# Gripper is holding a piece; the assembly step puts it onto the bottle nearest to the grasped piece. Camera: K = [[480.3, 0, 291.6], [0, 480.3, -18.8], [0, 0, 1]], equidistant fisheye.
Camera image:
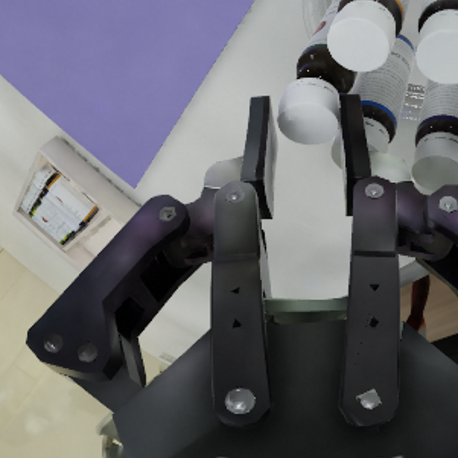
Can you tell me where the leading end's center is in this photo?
[311, 98]
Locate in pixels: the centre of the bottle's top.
[317, 89]
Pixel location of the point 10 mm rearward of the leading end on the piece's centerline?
[308, 118]
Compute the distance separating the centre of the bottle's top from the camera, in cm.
18.3 cm
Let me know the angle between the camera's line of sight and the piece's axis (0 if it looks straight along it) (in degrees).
44°
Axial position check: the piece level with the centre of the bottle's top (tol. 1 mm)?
No
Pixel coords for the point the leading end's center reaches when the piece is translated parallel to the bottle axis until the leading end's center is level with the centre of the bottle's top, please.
[318, 85]
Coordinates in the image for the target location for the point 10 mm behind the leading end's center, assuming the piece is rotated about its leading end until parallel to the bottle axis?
[302, 116]
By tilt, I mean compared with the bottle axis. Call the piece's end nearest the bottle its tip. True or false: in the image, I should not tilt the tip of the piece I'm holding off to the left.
True
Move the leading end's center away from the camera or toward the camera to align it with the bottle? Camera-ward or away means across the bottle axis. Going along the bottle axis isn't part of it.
Away
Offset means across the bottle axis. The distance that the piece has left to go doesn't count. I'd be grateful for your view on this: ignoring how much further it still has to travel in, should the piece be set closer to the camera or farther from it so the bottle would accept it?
farther
